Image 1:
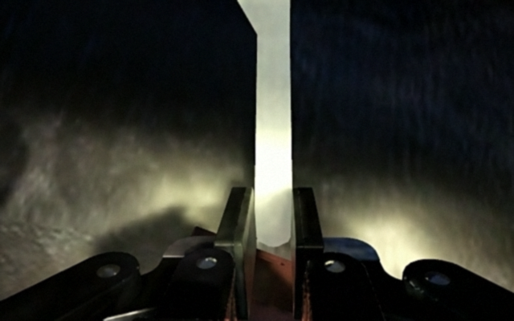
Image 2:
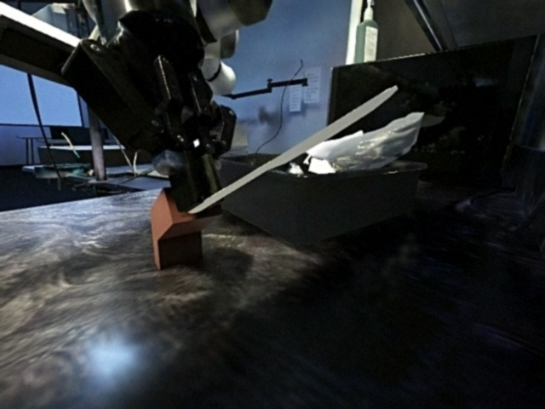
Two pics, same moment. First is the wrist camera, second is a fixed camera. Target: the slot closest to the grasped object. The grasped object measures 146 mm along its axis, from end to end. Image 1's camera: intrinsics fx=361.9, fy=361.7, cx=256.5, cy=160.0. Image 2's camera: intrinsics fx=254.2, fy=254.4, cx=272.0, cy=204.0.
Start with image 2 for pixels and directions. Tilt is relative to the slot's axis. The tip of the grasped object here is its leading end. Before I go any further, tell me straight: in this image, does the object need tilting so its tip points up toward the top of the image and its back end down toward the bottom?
Yes

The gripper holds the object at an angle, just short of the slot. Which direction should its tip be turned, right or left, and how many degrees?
Right, 21 degrees

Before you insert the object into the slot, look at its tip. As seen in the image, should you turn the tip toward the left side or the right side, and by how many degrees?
The right side, 21 degrees

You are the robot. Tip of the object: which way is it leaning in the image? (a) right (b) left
b
